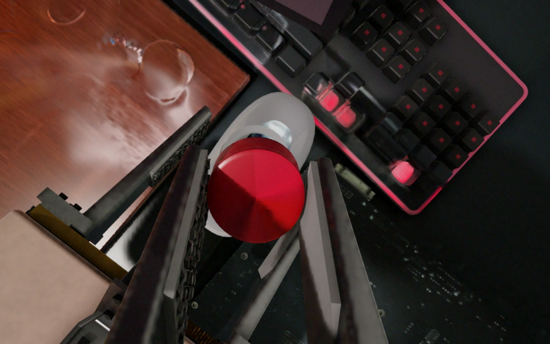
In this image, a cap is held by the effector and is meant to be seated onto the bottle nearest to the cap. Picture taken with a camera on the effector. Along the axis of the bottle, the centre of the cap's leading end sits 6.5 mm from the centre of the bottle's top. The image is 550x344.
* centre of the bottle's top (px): [255, 159]
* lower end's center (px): [256, 180]
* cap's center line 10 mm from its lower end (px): [256, 189]
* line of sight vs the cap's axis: 17°
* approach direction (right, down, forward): [-0.06, 0.01, 1.00]
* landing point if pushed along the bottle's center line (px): [256, 180]
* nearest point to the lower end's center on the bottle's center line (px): [255, 159]
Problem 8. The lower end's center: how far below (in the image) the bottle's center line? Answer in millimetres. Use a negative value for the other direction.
7.4
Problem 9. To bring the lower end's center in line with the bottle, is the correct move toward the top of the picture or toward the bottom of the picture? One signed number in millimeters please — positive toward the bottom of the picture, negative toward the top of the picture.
-7.4
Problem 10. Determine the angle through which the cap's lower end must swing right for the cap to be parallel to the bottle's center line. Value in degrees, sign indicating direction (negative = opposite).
-1
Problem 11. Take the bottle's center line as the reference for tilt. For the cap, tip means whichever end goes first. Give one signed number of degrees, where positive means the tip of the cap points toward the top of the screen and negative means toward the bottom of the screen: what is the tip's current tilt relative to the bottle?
16
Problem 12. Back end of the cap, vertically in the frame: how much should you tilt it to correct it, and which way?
16°, up
